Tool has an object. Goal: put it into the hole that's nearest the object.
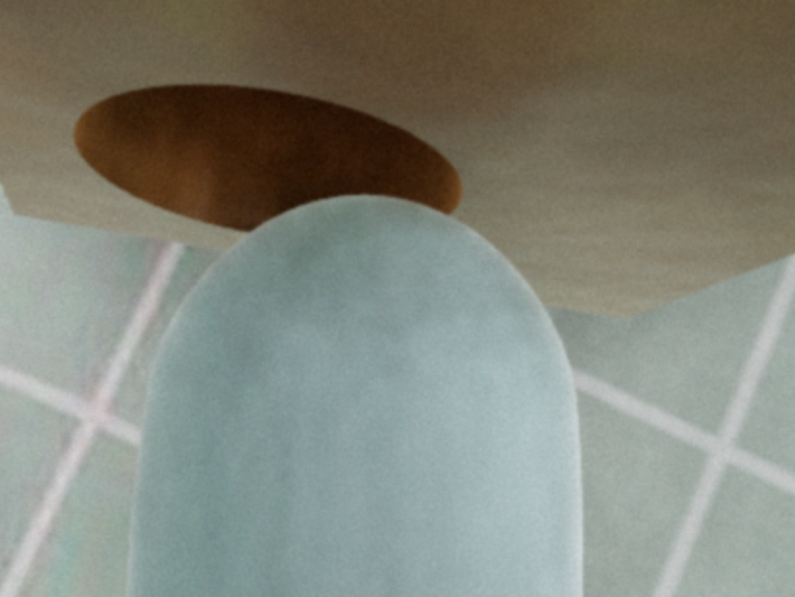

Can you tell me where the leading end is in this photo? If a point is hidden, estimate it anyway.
(370, 202)
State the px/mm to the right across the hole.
12.3
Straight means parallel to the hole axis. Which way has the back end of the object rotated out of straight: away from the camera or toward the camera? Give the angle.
Away from the camera, 4°
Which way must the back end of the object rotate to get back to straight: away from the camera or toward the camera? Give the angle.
Toward the camera, 4°
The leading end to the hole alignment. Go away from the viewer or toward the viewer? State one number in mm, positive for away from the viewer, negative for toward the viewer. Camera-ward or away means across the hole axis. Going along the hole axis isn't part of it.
5
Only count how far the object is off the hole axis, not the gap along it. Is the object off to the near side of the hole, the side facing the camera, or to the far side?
near
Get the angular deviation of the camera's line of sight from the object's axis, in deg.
75°
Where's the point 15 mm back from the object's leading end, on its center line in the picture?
(362, 402)
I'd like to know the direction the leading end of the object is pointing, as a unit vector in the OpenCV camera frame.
[0.03, -0.96, 0.28]
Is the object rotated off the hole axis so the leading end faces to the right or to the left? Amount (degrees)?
left, 5°
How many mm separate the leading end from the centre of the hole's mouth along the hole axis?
3 mm
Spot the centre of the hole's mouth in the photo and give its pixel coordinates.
(271, 177)
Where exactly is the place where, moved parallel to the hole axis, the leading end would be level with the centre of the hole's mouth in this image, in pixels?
(374, 171)
